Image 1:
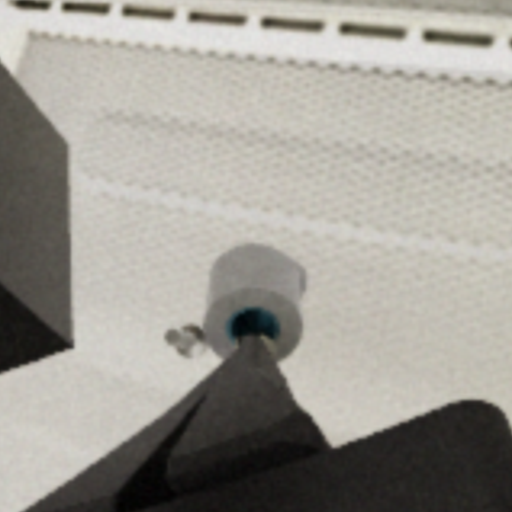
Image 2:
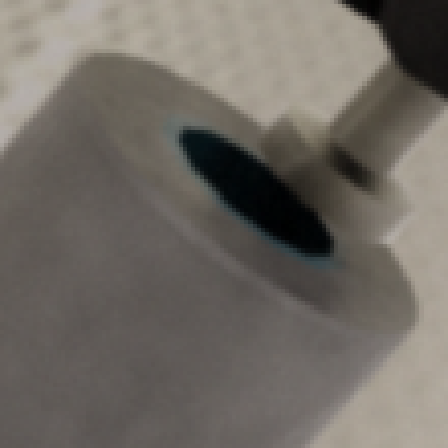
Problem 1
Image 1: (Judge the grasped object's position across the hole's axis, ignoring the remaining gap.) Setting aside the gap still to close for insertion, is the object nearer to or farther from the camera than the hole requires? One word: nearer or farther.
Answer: farther
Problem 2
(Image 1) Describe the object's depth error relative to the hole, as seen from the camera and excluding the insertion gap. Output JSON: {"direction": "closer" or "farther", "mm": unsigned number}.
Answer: {"direction": "farther", "mm": 2.7}
